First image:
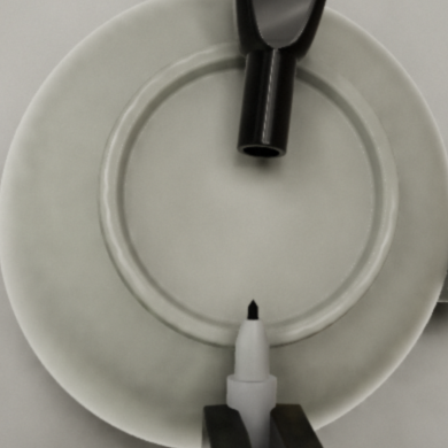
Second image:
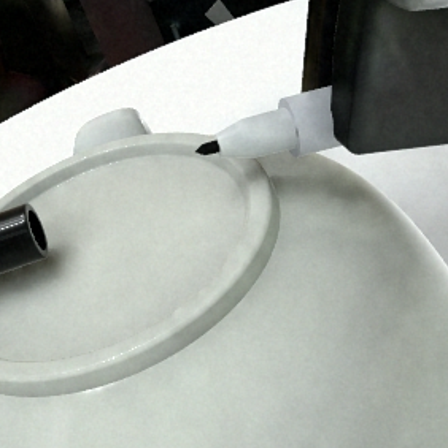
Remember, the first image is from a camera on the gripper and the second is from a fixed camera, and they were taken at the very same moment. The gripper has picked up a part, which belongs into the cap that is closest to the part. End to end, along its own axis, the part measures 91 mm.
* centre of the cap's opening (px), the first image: x=261, y=151
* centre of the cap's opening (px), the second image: x=37, y=230

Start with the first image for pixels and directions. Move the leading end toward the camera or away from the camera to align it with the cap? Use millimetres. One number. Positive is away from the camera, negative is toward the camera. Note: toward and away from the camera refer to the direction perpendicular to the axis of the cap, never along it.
3
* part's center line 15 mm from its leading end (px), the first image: x=251, y=372

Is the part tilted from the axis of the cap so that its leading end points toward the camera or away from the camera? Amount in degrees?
toward, 12°

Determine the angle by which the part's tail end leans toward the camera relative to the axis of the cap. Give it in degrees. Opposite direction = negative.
-12
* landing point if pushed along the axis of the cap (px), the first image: x=270, y=148

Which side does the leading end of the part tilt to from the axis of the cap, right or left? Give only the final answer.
left
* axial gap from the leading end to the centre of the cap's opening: 30 mm
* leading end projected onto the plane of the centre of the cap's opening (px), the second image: x=29, y=211
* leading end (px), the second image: x=194, y=152
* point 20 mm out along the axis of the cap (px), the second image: x=146, y=191
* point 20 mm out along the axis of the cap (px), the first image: x=249, y=251
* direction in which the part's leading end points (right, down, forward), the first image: [0.00, -0.97, -0.26]
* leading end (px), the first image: x=253, y=299

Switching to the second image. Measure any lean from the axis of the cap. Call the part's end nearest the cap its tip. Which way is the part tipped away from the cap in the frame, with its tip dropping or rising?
rising

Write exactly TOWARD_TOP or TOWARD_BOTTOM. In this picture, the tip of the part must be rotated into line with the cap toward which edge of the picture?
TOWARD_BOTTOM
